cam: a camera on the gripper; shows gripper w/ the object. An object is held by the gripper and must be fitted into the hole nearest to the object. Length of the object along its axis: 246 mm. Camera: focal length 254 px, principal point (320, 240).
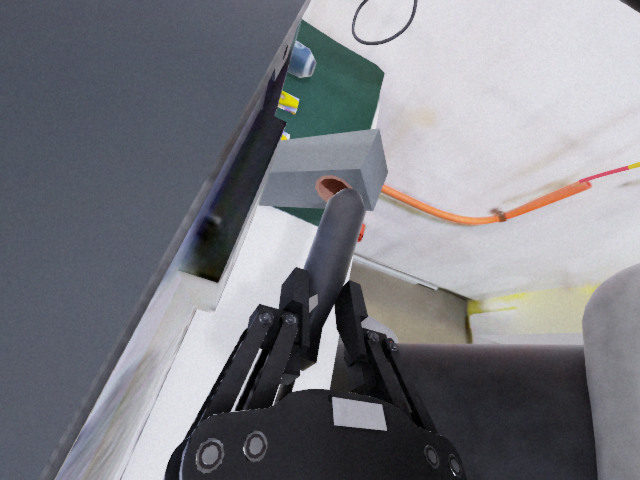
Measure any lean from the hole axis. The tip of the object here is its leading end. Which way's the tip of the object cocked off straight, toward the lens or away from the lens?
Toward

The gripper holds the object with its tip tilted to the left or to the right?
The tip is tilted to the left.

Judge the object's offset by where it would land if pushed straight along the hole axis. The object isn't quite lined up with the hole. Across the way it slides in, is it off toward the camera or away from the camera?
toward

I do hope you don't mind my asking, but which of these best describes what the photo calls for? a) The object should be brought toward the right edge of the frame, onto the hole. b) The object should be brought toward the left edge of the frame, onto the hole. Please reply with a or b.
b

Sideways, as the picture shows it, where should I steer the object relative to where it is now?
Further left

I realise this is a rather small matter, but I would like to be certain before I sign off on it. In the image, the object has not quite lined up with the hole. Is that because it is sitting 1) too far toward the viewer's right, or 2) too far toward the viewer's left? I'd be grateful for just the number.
1
